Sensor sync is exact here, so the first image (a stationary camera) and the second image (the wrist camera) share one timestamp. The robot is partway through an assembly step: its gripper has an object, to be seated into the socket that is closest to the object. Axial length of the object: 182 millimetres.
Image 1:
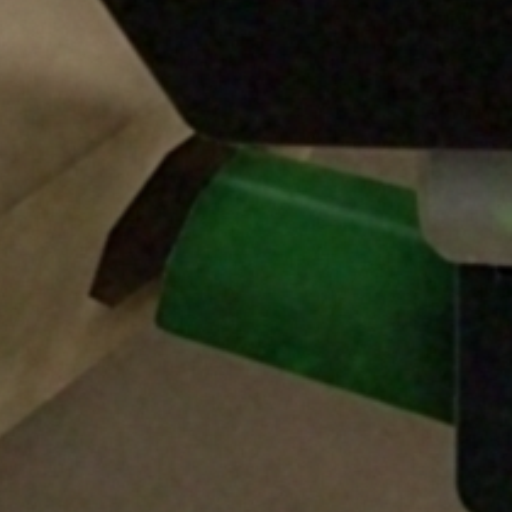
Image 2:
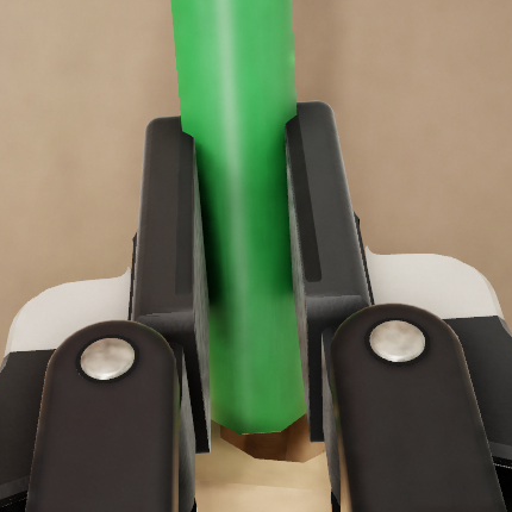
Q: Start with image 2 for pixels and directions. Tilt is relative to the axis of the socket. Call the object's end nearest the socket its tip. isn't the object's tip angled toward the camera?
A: no
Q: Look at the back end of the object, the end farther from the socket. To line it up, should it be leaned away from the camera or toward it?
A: Away
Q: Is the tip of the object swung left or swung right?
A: It's swung right.
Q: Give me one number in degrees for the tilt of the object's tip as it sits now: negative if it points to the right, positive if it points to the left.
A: -9°
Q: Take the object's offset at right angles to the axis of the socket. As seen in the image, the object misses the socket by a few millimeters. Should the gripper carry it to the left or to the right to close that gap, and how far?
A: To the right, 3 mm
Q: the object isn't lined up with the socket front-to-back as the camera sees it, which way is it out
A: back, away from the camera
